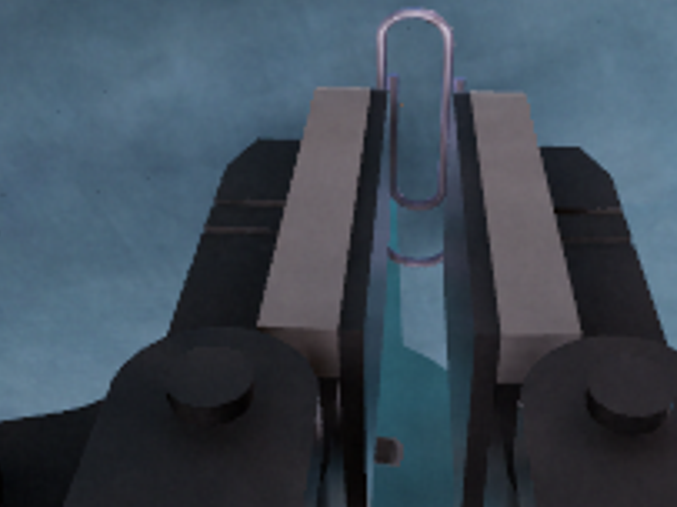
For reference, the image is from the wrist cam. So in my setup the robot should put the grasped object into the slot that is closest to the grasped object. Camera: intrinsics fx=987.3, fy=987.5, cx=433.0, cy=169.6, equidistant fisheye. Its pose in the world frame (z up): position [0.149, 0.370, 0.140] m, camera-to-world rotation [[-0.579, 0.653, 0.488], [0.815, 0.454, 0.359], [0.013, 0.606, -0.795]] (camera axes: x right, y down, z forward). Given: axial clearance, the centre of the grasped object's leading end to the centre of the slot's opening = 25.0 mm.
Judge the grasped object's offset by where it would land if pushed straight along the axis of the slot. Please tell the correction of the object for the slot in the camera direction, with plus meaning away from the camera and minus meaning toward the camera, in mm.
-5.8 mm
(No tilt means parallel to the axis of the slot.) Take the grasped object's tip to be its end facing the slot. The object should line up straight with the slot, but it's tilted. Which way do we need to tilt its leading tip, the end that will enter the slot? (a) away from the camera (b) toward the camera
a
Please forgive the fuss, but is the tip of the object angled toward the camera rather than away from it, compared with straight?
Yes
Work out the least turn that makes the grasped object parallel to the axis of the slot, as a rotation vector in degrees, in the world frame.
[-3, 7, -11]
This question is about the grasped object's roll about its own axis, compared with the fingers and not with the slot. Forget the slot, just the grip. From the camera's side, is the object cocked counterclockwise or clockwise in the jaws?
clockwise
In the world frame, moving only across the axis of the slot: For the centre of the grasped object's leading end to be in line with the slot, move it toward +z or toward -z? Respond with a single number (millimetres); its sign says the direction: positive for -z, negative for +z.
-5.4
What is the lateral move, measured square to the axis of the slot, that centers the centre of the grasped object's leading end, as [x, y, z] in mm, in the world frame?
[1.0, -2.4, 5.4]
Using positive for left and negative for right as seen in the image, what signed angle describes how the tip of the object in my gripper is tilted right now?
-12°
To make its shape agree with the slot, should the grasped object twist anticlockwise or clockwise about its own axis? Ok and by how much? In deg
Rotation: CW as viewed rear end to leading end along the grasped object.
Anticlockwise, 6 degrees
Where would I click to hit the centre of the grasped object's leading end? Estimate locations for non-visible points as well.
[415, 266]
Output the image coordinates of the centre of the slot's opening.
[351, 446]
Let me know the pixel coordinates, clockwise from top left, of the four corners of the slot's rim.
[305, 427], [398, 440], [397, 464], [303, 452]
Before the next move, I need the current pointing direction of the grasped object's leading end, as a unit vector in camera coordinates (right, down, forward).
[-0.03, 0.86, 0.50]
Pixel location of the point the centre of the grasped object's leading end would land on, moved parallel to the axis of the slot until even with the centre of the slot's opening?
[374, 413]
